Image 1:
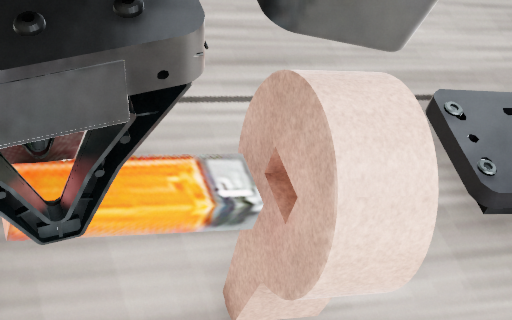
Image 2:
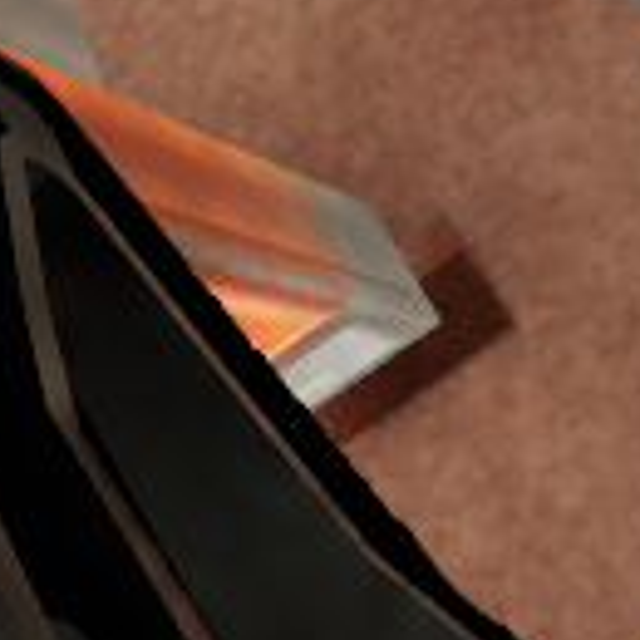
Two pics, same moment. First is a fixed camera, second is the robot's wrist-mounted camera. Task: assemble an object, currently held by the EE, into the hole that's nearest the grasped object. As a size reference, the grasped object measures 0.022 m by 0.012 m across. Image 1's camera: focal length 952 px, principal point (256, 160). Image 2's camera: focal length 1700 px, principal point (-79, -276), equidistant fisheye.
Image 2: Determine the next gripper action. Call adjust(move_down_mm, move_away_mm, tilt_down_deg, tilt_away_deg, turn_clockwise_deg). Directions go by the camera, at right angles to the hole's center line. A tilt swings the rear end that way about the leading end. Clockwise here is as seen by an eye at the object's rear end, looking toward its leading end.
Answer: adjust(-1.6, -1.4, -1, 0, 0)

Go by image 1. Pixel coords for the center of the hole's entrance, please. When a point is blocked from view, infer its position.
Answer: (280, 184)

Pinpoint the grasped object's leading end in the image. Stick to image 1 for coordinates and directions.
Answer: (247, 190)

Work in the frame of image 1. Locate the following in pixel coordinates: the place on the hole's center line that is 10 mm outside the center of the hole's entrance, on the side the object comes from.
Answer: (252, 185)

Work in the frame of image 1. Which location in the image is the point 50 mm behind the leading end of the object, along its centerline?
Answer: (95, 195)

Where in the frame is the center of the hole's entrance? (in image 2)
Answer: (377, 341)

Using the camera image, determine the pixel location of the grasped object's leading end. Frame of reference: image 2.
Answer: (300, 337)

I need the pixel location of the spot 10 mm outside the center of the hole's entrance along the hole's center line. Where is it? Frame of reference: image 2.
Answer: (333, 327)

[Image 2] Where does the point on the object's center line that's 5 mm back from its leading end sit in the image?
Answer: (274, 332)

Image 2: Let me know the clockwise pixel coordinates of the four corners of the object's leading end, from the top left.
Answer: (168, 350), (370, 205), (441, 321), (228, 466)

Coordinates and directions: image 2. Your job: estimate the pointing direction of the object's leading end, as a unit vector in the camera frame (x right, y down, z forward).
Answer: [0.60, 0.40, 0.70]

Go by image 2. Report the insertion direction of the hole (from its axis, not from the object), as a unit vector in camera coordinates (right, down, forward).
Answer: [0.59, 0.42, 0.69]

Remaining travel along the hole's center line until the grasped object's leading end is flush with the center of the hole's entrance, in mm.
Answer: 13 mm

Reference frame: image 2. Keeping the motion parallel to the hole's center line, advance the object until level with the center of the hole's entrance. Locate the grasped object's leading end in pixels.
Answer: (357, 354)

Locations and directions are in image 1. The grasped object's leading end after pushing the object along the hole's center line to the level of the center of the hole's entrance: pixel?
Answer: (282, 189)
